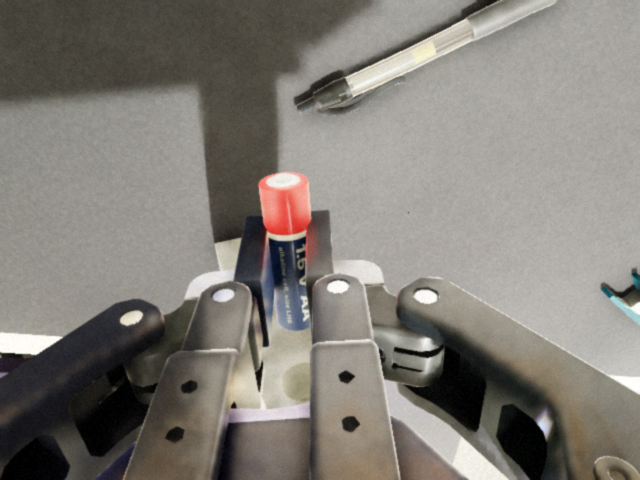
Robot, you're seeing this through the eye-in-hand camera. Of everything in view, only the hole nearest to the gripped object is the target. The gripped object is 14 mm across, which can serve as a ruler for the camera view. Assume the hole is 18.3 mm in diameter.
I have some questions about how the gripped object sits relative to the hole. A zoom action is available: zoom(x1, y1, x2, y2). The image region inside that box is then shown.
zoom(150, 170, 450, 470)
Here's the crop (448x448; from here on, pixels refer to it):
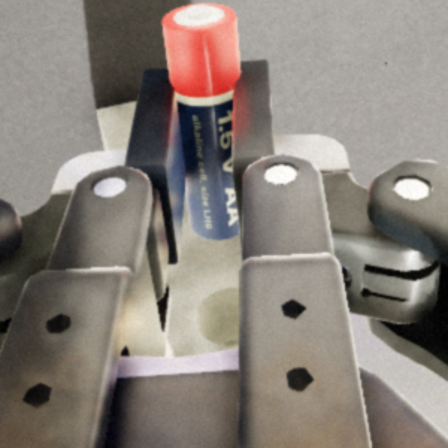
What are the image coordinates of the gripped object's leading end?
(220, 222)
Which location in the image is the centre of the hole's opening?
(233, 315)
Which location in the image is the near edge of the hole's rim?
(236, 345)
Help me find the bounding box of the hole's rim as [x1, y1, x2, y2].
[195, 287, 270, 345]
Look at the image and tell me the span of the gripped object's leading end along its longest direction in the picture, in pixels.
63 px
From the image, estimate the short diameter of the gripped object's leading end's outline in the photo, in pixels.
40 px
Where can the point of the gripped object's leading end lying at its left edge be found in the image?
(189, 225)
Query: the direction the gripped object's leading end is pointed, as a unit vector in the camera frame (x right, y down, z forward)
[0.06, 0.87, 0.49]
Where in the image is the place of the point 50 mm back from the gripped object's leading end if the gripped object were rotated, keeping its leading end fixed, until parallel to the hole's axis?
(199, 15)
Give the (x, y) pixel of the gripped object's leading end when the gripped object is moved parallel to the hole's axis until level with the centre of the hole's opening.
(230, 309)
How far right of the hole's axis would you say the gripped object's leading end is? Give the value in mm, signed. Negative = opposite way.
-0.6
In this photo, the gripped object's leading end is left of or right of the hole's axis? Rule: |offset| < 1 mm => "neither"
neither
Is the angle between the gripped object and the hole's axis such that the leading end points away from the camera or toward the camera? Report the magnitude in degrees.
Toward, 1°
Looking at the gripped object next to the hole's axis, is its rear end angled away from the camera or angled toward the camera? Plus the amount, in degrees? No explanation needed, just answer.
Away, 1°
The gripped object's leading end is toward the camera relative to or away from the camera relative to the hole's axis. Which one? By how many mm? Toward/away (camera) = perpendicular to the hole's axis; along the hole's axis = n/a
Away, 1.9 mm
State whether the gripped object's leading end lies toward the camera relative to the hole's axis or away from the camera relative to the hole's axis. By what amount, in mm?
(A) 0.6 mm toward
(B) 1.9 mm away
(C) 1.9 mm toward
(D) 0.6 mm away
B
